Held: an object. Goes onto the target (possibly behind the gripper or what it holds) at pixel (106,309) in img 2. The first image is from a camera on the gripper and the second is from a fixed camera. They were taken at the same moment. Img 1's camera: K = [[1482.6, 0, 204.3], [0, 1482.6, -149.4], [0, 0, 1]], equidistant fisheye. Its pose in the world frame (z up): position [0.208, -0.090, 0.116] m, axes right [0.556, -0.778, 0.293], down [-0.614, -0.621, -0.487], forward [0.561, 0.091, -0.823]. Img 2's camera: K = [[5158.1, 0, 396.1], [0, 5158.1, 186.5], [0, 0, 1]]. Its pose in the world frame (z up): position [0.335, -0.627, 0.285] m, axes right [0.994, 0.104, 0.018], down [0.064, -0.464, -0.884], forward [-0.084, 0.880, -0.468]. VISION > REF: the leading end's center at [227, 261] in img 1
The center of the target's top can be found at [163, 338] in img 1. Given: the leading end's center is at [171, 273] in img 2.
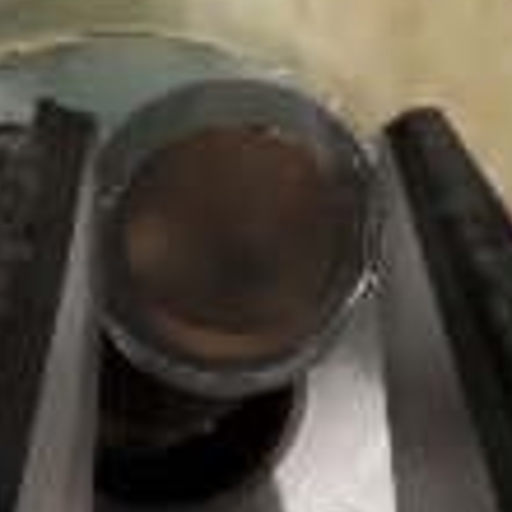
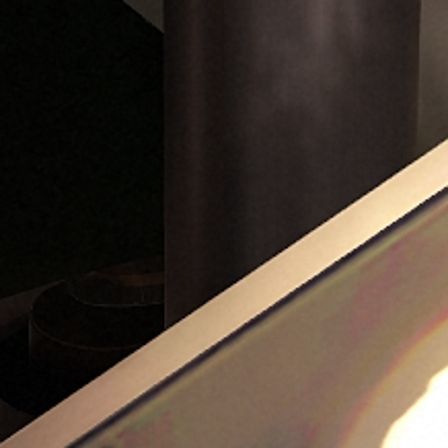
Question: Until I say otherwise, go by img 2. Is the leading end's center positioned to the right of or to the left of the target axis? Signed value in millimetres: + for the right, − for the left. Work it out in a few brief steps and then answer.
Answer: Leading end at [171, 273], target at [106, 309]
Gap along the axis ≈ 5.4 mm
Pushed straight on, it lands at [171, 313]
Its miss has a component of 64.7 px to the right
Scale that way ≈ 8.5 px/mm
Offset = 64.7 / 8.5 = 7.6 mm
Answer: +7.6

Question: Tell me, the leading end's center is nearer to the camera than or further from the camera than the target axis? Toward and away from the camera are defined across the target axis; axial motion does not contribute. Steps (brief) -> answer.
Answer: Img 2: leading end at [171, 273], target at [106, 309]
Img 1: leading end at [227, 261], target at [163, 338]
Let g be the gap along the axis, d the offset away from img 2's camera, and s the offset to the right in img 2
s ≈ 7.6 mm
In img 2 it looks 4.2 mm out along the axis: 0.87 g + 0.49 d = 4.2
In img 1 it looks -2.3 mm across the axis (down is positive): -0.91 d - 0.42 s = -2.3
Solving: g = 5.4 mm, d = -1.0 mm
Answer: Nearer

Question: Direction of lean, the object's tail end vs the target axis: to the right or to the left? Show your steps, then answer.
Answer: Leading end at [171, 273]
10 mm back along its center line: [154, 192]
If it were straight, that would be at [170, 198]
The difference has a component of 16.2 px to the left
At about 8.58 px/mm, that's 16.2 / 8.58 = 1.9 mm
Its tail end leans asin(1.9 / 10) = 11° that way, so its leading end points to the right
Answer: Left

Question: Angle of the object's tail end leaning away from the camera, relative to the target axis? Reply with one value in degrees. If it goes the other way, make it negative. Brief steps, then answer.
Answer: If it were straight, the object would be seen about 61° from end-on
It's seen about 74° from end-on
Its tail end leans 74 - 61 = 13° further from the camera, so its leading end points nearer to the camera
Answer: +13
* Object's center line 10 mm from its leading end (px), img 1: [230, 239]
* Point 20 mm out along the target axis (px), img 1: [232, 289]
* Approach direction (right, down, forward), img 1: [-0.29, 0.49, 0.82]
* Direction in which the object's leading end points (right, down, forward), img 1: [-0.01, 0.45, 0.89]
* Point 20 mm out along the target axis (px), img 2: [105, 159]
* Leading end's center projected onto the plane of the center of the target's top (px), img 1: [209, 275]
